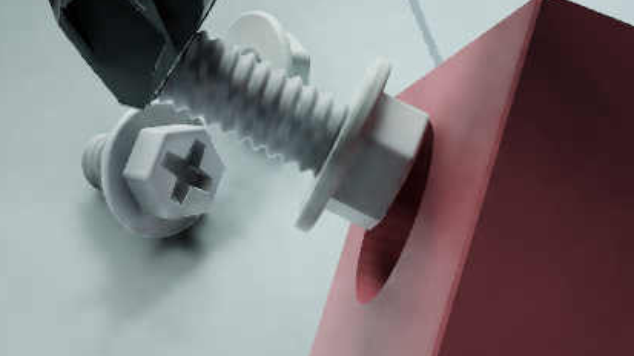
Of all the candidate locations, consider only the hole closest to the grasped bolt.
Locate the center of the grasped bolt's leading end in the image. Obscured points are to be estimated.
[402, 175]

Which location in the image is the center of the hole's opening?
[393, 211]

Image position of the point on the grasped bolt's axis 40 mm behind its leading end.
[201, 75]

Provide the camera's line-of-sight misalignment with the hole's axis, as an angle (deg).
76.9°

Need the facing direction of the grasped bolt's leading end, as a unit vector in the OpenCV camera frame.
[0.90, 0.44, 0.04]

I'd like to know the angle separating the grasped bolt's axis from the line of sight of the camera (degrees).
84.7°

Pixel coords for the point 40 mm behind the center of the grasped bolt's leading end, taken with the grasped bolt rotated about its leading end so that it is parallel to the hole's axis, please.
[191, 99]

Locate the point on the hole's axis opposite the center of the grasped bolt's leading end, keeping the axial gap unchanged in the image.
[382, 207]

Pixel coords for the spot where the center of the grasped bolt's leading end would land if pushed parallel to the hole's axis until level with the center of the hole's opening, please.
[413, 179]

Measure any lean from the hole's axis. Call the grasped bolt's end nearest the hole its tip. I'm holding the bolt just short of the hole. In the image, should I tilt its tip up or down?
Up

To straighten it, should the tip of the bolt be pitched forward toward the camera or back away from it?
The tip should be pitched back away from the camera.

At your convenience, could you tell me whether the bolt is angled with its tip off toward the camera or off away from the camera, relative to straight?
Toward

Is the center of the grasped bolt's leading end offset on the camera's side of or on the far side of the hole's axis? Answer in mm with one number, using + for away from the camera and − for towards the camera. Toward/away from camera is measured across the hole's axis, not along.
-6

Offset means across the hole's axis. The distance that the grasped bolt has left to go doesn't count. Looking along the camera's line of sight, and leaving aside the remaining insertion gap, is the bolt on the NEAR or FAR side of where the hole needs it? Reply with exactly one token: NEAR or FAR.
NEAR
